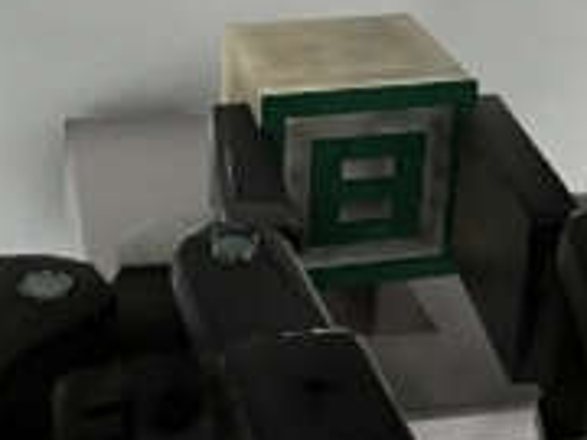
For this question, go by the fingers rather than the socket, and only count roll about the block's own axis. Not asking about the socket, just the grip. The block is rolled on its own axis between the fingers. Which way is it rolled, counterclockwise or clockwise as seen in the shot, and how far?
Counterclockwise, 6°

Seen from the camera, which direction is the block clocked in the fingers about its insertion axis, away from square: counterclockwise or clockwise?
counterclockwise

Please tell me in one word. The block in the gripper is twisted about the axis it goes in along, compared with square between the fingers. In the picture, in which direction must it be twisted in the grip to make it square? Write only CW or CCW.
CW

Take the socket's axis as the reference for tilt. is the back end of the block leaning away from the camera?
no

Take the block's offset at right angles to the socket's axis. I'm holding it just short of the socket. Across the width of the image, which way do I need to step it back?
To the left.

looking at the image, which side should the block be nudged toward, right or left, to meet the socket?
left
